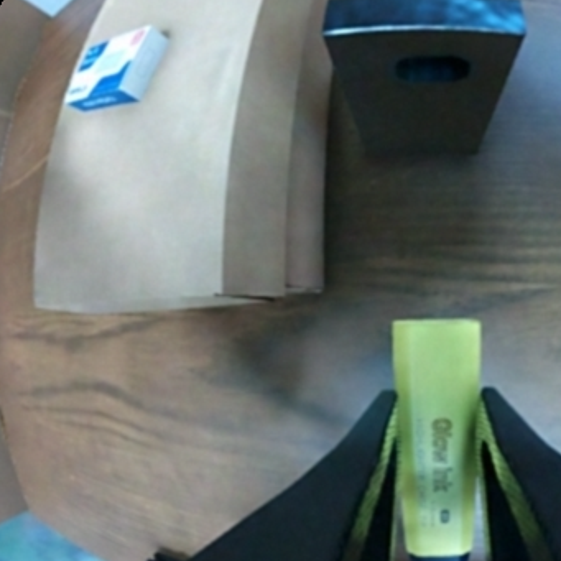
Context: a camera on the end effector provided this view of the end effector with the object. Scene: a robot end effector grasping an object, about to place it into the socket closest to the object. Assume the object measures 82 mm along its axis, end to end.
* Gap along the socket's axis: 85.7 mm
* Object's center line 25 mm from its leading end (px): (437, 408)
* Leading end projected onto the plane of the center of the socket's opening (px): (431, 55)
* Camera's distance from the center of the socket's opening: 13.5 cm
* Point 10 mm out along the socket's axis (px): (433, 92)
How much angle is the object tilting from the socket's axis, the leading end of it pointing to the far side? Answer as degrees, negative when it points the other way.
-0.8
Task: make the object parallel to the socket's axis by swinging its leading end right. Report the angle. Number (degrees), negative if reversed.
-0.2
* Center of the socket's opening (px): (432, 69)
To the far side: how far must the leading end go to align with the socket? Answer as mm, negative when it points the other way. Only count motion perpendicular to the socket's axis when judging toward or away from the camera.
8.2
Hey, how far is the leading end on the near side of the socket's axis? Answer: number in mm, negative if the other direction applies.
8.2
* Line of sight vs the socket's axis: 54.0 degrees
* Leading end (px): (436, 321)
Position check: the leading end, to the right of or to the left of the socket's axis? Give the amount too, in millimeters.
0.2 mm left
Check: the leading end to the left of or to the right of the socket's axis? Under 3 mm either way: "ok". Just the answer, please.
ok
